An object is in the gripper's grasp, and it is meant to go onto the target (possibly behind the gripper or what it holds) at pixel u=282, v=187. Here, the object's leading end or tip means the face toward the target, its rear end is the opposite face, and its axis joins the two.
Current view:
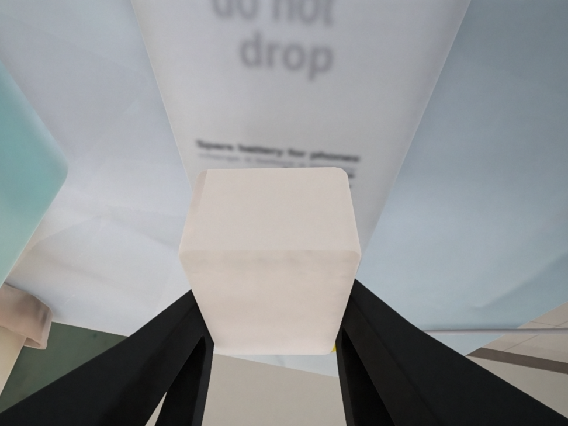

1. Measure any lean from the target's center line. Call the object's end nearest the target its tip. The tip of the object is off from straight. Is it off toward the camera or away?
away

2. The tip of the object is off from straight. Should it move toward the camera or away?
toward

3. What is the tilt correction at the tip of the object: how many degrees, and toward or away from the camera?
4° toward the camera

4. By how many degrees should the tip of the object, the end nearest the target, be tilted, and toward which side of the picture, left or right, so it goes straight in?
8° to the right

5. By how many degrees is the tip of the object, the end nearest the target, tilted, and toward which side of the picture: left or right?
8° to the left

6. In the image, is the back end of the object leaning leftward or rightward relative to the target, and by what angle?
Rightward, 8°

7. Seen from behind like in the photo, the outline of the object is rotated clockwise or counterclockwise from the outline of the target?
counterclockwise
